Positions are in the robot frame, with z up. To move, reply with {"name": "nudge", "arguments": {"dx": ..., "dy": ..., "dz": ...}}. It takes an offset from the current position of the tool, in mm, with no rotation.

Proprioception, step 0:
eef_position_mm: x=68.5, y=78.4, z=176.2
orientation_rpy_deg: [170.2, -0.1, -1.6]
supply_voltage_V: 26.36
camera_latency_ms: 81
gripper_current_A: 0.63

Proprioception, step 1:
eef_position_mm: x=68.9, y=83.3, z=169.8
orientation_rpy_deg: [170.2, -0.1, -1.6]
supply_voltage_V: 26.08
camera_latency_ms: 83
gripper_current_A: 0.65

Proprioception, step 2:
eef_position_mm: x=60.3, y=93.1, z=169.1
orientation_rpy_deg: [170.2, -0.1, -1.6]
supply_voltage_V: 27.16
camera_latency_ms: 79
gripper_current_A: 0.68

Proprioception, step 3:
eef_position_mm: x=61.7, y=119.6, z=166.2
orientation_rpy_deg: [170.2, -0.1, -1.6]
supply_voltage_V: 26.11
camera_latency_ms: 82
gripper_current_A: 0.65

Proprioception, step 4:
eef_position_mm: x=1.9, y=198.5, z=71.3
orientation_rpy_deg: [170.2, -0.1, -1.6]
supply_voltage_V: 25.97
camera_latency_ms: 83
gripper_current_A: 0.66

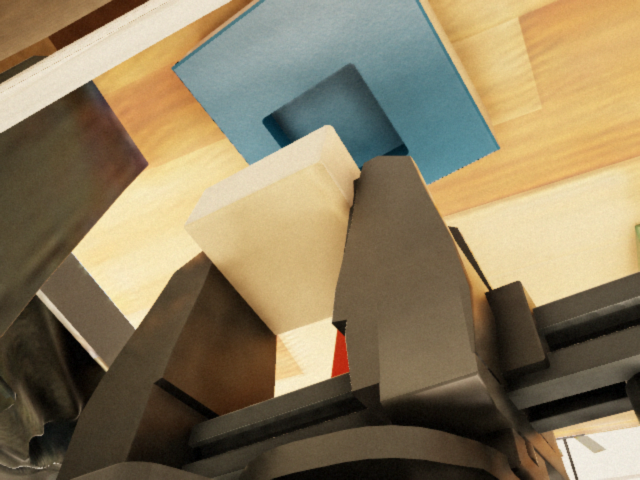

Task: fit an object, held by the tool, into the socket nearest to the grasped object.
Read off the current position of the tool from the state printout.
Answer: x=1.9, y=198.5, z=71.3
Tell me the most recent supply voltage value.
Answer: 25.97 V
